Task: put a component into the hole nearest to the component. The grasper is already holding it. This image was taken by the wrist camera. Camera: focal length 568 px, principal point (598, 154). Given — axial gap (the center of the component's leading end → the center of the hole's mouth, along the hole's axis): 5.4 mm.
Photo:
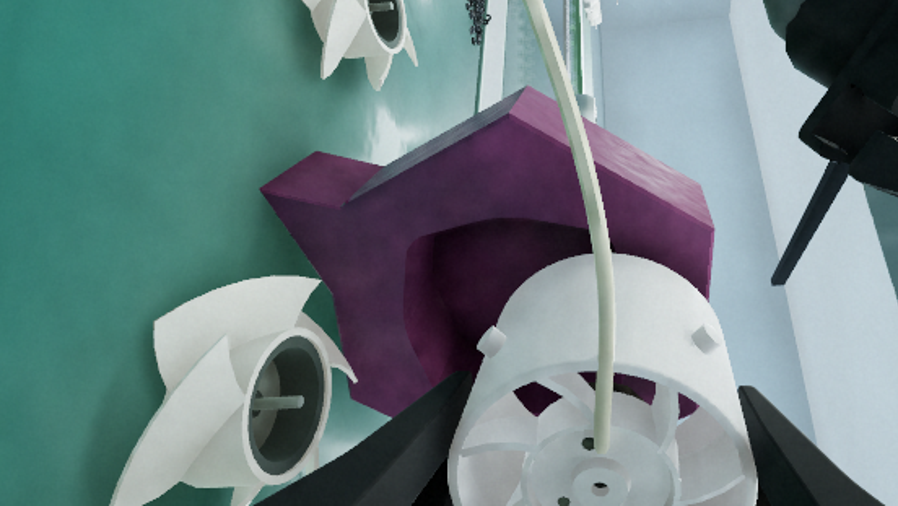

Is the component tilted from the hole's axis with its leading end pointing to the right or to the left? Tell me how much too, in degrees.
Right, 1°

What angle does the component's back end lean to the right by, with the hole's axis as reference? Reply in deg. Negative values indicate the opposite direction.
-1

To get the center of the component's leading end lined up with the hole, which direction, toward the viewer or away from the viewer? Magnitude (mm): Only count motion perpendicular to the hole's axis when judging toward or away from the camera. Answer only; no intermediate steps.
Toward, 1.2 mm

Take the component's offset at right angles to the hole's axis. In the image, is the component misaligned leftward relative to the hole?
No

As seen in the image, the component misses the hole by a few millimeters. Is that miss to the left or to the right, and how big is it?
To the right, 20.7 mm

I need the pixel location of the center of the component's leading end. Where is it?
(608, 356)

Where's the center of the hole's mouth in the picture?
(518, 322)

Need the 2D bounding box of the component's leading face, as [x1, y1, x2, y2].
[494, 253, 725, 448]

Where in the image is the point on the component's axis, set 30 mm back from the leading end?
(601, 473)

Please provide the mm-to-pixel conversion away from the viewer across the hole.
3.7

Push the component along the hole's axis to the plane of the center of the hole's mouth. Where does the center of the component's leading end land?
(608, 340)

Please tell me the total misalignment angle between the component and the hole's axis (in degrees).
2°
